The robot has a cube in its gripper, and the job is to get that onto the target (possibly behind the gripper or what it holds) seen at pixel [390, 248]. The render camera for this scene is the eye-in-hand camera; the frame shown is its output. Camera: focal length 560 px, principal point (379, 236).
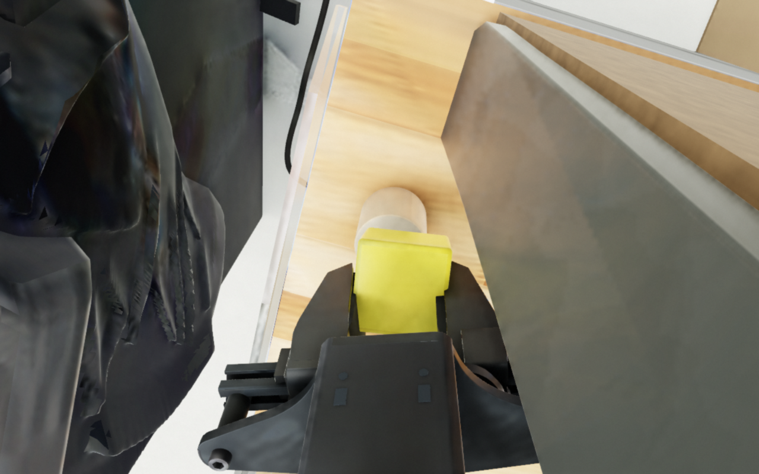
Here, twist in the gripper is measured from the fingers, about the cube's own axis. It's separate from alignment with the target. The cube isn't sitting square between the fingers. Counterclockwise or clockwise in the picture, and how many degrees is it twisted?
Clockwise, 10°
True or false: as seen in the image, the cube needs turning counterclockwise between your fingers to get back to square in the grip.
True
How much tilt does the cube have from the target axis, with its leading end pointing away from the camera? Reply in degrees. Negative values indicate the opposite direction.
18
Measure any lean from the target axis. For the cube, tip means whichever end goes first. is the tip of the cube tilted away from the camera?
yes
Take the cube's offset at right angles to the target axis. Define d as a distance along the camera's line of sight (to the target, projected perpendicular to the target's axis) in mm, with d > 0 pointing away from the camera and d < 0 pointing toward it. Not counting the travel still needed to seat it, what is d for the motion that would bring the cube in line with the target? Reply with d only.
1.7
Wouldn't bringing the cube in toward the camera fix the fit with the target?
No
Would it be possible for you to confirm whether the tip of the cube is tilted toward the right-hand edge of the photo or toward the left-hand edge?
It is tilted toward the right-hand edge.
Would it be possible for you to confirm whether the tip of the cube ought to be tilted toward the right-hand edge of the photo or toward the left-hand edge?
It ought to be tilted toward the left-hand edge.
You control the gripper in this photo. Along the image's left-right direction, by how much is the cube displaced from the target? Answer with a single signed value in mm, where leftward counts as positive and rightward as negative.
-5.5 mm
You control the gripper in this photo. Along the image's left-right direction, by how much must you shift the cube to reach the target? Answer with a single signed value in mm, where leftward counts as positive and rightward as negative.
+5.5 mm
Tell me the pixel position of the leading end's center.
(403, 271)
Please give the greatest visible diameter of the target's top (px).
73 px
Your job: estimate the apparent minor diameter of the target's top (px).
64 px
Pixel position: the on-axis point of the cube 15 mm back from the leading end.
(401, 281)
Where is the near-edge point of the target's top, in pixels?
(392, 214)
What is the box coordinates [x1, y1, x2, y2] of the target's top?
[354, 215, 427, 279]
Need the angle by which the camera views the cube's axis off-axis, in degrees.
13°
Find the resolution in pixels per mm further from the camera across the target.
2.2
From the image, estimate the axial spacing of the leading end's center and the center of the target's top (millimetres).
20.3 mm
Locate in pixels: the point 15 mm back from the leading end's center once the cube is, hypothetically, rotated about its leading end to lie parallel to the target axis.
(402, 294)
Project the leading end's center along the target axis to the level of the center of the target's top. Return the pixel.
(404, 245)
